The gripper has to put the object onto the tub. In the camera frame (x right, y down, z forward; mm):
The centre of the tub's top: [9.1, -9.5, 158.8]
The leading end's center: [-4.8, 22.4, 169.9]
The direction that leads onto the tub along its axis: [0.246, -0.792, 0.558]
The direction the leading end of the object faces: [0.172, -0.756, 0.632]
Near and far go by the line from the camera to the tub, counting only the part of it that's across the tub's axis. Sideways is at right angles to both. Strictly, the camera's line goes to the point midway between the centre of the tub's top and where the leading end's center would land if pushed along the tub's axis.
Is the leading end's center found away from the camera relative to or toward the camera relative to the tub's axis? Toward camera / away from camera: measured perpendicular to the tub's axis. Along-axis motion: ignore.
Away
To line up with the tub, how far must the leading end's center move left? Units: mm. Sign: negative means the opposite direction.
-4.7
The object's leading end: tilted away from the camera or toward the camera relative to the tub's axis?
Away
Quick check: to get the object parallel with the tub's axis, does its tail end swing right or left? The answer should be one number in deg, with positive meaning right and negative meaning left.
-4
